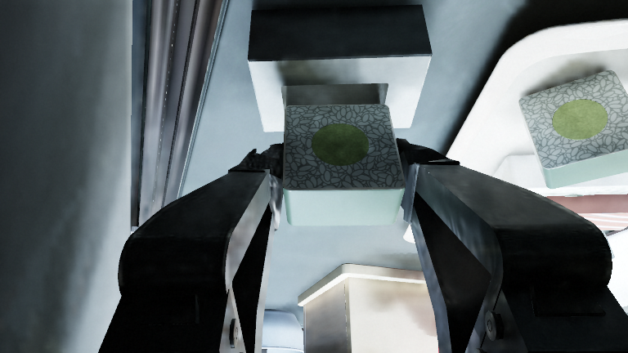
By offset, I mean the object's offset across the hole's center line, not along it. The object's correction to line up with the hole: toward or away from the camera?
Toward
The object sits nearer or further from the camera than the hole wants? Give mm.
Further, 2 mm.
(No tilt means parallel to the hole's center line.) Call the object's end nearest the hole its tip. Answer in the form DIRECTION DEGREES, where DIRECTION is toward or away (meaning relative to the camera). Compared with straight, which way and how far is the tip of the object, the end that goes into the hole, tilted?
away 7
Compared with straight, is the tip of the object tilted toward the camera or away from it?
The tip is tilted 7° away from the camera.
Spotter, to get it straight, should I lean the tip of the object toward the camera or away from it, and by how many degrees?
Toward the camera, 7°
